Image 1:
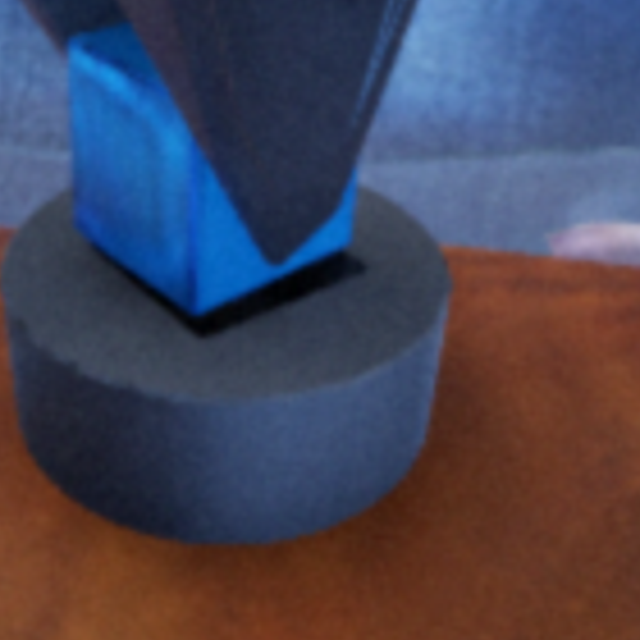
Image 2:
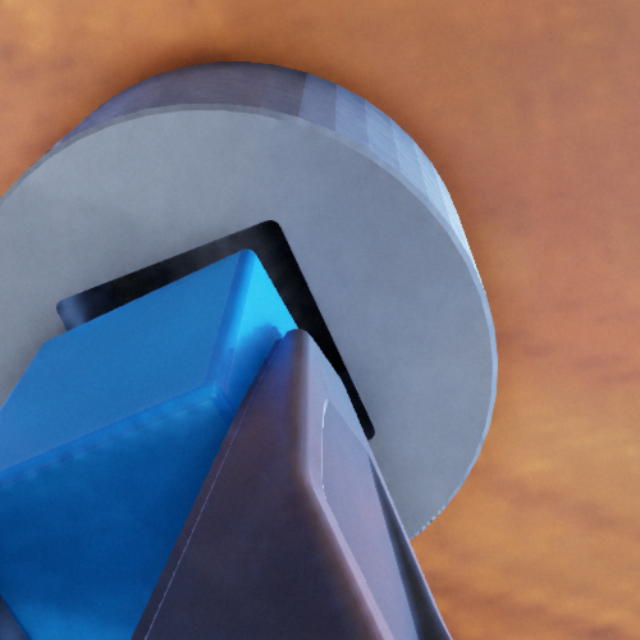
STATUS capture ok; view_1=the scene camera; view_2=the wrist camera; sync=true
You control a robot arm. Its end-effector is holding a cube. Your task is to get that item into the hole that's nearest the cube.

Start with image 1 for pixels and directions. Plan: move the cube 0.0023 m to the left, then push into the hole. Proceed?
Not yet. That move goes the wrong way. Twist the cube 4° clockwise, as seen from its tail end. Shift the cube 0.0023 m to the right. Then guide it straight in.
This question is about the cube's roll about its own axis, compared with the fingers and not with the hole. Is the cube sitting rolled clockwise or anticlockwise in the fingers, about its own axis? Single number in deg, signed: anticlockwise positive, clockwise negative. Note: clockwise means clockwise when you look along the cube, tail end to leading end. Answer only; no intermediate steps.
5
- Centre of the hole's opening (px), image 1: (226, 254)
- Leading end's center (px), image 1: (210, 237)
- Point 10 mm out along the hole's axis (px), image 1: (228, 194)
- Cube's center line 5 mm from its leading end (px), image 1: (211, 207)
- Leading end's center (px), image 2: (204, 397)
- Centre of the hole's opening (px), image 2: (214, 370)
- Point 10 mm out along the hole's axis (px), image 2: (201, 417)
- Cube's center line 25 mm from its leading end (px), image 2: (164, 548)
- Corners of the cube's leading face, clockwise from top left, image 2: (40, 341), (251, 242), (372, 455), (163, 534)
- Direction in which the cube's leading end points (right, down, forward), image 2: [0.15, -0.28, 0.95]
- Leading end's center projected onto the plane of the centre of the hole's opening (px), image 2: (208, 386)
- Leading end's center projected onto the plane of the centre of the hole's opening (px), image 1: (210, 253)
